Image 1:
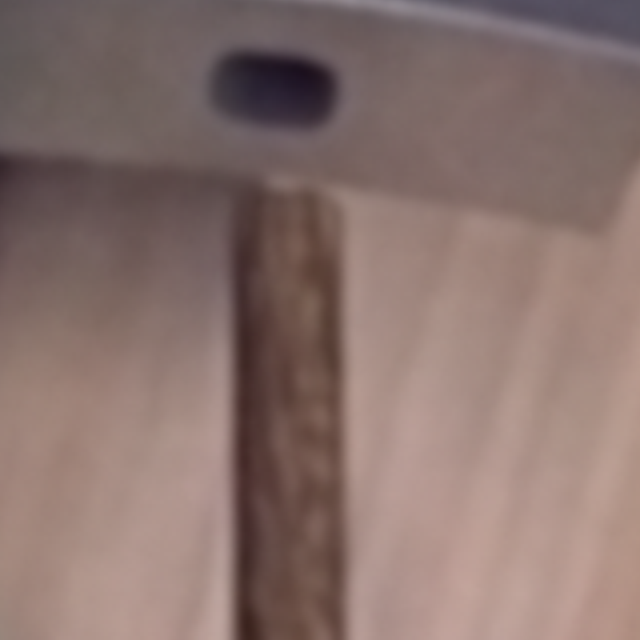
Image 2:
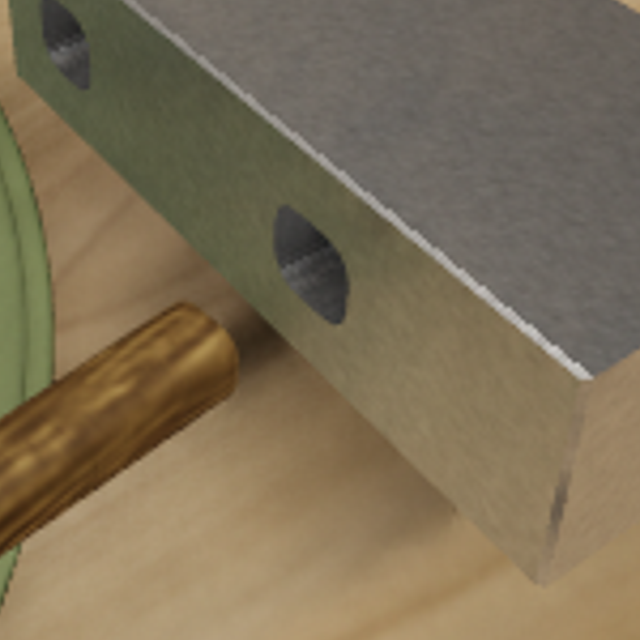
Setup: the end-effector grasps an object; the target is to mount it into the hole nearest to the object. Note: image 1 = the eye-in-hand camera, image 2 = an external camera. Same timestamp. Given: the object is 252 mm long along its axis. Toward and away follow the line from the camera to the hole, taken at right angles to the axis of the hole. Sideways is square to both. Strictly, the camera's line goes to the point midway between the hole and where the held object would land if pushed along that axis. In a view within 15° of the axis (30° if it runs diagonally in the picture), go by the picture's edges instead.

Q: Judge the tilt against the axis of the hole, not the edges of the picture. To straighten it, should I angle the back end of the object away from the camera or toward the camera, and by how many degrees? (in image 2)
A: Away from the camera, 5 degrees
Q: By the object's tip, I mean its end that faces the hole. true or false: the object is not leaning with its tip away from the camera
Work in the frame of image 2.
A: false
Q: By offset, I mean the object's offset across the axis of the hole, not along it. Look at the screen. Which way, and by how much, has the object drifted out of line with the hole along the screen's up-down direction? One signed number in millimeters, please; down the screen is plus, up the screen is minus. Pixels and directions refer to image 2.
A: +2 mm
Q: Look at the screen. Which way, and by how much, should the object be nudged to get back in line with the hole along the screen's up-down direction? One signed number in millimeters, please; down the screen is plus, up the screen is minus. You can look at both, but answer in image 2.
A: -2 mm
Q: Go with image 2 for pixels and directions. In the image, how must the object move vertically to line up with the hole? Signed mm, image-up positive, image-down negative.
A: +2 mm
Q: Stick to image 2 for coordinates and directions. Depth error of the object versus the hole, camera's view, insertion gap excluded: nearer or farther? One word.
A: nearer
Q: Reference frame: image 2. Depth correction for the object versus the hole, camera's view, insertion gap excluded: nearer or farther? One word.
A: farther
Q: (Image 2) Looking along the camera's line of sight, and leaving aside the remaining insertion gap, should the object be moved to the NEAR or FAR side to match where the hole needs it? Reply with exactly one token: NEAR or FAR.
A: FAR
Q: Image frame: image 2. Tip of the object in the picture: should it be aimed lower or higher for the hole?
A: lower
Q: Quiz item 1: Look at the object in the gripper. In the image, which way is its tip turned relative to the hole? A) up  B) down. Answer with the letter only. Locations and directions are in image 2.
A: A
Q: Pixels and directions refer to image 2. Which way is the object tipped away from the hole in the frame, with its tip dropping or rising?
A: rising
